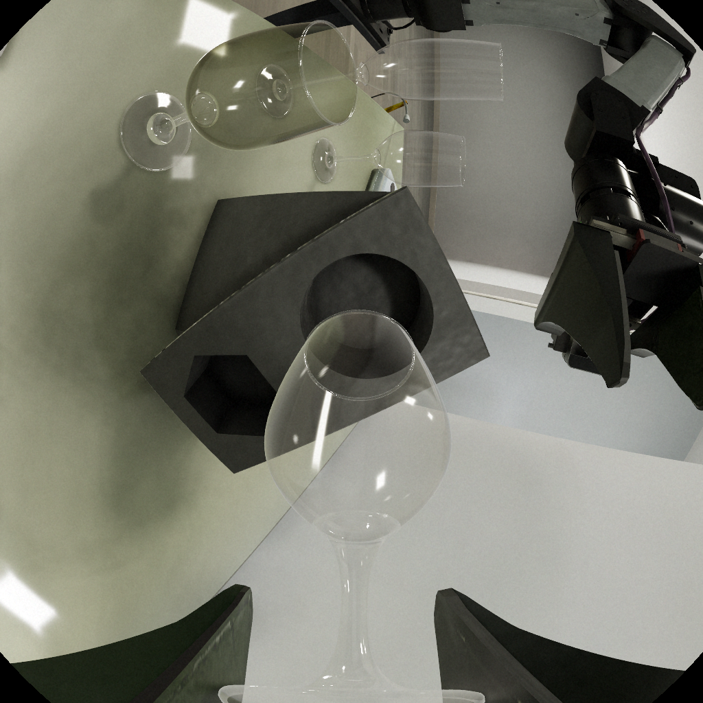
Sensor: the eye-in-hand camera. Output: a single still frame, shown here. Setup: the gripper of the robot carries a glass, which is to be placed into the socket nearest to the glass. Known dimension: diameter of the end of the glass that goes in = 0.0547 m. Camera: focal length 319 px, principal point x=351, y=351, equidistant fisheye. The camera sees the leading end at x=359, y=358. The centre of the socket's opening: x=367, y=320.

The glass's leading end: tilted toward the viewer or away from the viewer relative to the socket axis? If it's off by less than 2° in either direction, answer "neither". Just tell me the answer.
toward
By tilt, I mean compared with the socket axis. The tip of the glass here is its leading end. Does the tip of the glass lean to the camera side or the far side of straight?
It leans to the camera side, by 10°.
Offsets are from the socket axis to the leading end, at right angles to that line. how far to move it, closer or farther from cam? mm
closer, 13.0 mm
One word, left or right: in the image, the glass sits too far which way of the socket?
left
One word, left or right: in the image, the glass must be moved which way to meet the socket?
right
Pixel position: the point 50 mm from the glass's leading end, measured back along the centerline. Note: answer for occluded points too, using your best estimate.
x=358, y=463
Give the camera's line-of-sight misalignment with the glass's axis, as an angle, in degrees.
37°
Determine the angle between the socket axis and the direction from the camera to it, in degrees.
21°
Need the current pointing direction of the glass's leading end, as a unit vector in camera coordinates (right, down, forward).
[0.03, -0.58, 0.81]
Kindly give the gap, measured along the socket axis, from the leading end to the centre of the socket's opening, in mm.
8.9 mm
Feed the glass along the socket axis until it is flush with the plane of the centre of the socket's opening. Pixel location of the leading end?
x=359, y=349
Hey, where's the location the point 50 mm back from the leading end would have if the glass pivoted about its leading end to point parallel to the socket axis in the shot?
x=358, y=443
